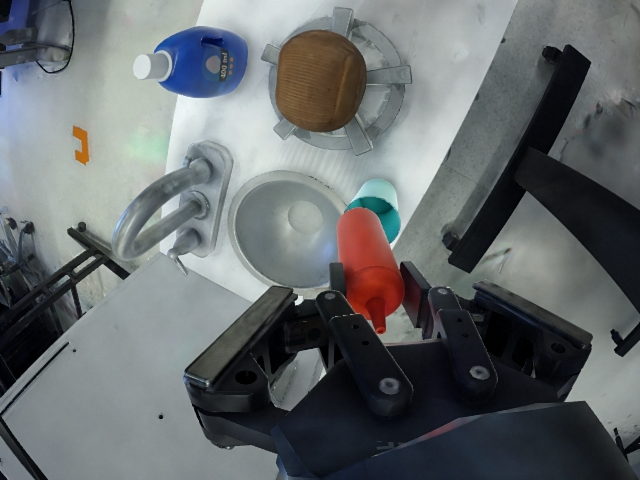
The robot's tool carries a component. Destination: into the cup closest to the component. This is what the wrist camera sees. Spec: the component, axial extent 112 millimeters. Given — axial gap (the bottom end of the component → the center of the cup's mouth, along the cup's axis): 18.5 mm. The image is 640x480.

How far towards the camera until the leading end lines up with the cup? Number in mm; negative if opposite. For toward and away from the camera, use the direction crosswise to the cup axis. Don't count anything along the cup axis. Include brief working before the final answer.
Leading end at [358, 227], cup at [371, 223]
Gap along the axis ≈ 18.5 mm
Pushed straight in, it lands at [361, 217]
Its miss has a component of 2.9 px nearer to the camera
Scale that way ≈ 1.1 px/mm
Offset = 2.9 / 1.1 = 2.6 mm
So: -2.6

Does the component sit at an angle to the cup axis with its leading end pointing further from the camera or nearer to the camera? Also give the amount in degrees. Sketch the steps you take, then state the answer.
Leading end at [358, 227]
50 mm back along its center line: [366, 261]
If it were straight, that would be at [347, 261]
The difference has a component of 4.2 px nearer to the camera
At about 1.34 px/mm, that's 4.2 / 1.34 = 3.1 mm
Its tail end leans asin(3.1 / 50) = 4° that way, so its leading end points further from the camera
So: 4° further

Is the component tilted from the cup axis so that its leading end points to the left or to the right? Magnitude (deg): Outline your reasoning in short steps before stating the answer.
Leading end at [358, 227]
50 mm back along its center line: [366, 261]
If it were straight, that would be at [347, 261]
The difference has a component of 18.1 px to the right
At about 1.59 px/mm, that's 18.1 / 1.59 = 11.4 mm
Its tail end leans asin(11.4 / 50) = 13° that way, so its leading end points to the left
So: 13° left
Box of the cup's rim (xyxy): [343, 197, 399, 248]
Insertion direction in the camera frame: [0.25, -0.46, 0.85]
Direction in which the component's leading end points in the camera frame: [0.02, -0.46, 0.89]
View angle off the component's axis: 26°
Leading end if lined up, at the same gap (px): [368, 233]
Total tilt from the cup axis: 14°
